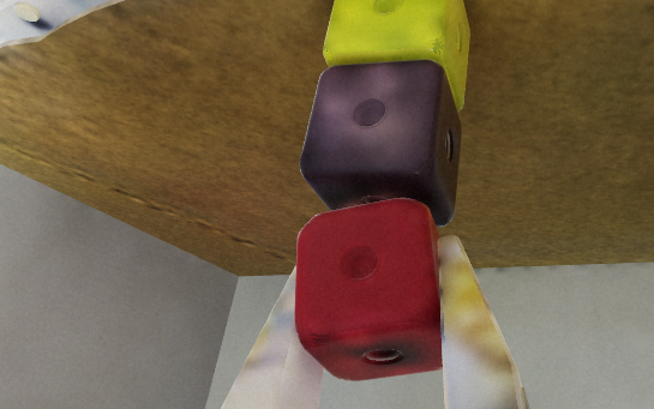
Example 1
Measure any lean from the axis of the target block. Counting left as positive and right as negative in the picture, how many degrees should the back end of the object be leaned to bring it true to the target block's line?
10°

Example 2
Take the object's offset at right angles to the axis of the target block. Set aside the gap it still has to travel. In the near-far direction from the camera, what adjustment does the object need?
Move it nearer the camera.

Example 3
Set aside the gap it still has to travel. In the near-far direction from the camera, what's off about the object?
It's too far from the camera.

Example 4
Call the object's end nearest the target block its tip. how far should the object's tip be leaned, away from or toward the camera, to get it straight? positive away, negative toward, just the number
-11°

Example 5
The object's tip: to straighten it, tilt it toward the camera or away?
Toward, by 11°.
